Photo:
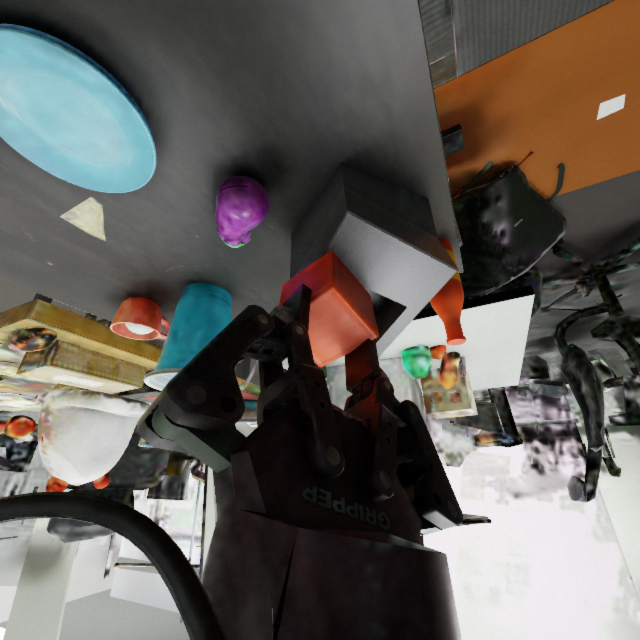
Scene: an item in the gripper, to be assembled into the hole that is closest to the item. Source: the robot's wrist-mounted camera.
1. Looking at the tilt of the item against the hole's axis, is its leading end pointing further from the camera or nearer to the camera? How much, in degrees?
0°

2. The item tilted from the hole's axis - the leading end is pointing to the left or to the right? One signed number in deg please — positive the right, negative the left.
+1

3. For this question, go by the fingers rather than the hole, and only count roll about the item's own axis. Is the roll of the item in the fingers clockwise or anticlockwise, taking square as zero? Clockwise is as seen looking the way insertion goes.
clockwise

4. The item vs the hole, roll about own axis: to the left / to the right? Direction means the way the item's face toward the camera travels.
right

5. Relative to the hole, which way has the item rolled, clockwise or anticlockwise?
clockwise

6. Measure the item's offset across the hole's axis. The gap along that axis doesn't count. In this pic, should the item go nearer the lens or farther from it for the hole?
Farther

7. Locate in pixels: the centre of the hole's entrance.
[363, 317]

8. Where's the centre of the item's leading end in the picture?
[326, 290]

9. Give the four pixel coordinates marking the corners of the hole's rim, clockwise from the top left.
[353, 281], [407, 307], [373, 346], [322, 326]

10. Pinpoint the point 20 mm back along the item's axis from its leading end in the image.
[326, 306]

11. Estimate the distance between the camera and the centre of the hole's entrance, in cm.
24.0 cm

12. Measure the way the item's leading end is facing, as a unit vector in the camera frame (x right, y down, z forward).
[0.02, -0.63, 0.78]

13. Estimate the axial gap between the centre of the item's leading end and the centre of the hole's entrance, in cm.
0.1 cm

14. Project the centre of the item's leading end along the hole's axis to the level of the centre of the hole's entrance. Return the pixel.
[326, 289]

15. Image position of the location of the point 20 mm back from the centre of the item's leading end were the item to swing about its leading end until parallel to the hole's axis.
[326, 306]

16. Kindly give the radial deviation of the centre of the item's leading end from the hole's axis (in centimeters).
3.8 cm
